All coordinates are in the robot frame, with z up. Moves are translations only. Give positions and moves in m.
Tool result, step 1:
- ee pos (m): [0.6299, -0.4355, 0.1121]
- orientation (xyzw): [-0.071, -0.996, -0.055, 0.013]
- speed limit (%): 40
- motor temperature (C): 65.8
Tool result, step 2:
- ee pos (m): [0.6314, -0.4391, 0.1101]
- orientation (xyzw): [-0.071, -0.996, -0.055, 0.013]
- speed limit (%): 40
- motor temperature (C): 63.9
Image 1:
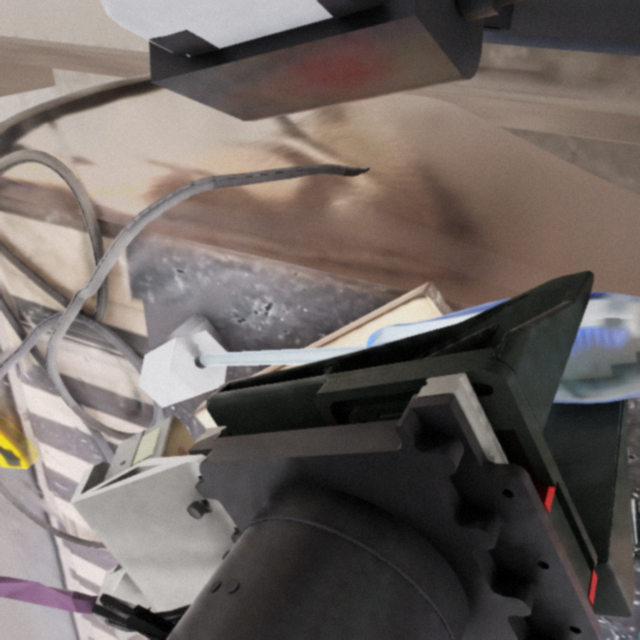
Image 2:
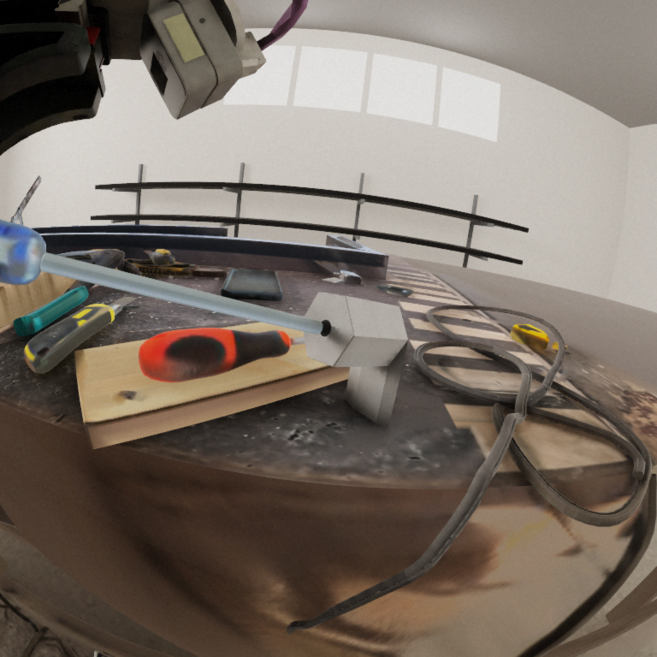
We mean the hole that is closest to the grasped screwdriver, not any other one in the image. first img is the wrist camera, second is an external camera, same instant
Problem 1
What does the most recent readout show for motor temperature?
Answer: 63.9 C
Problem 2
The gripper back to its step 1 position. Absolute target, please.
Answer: [0.6299, -0.4355, 0.1121]
